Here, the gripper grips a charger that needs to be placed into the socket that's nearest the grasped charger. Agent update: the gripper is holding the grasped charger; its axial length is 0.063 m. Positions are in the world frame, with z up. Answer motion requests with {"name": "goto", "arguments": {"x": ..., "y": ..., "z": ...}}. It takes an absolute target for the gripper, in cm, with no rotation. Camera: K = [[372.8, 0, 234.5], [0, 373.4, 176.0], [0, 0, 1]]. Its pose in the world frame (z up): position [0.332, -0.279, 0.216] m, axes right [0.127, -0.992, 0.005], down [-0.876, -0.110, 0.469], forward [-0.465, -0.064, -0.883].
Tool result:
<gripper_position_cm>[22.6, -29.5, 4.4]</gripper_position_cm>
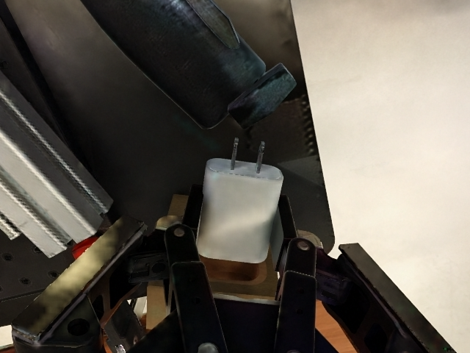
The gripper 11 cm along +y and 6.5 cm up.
{"name": "goto", "arguments": {"x": 22.6, "y": -18.5, "z": 10.9}}
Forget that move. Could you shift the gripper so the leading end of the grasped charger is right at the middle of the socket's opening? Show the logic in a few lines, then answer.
Now at [22.6, -29.5, 4.4]
Move by [-1.4, 0.2, -0.4]
x: 22.6 - 1.4 = 21.2
y: -29.5 + 0.2 = -29.3
z: 4.4 - 0.4 = 4.0
=> {"name": "goto", "arguments": {"x": 21.2, "y": -29.3, "z": 4.0}}
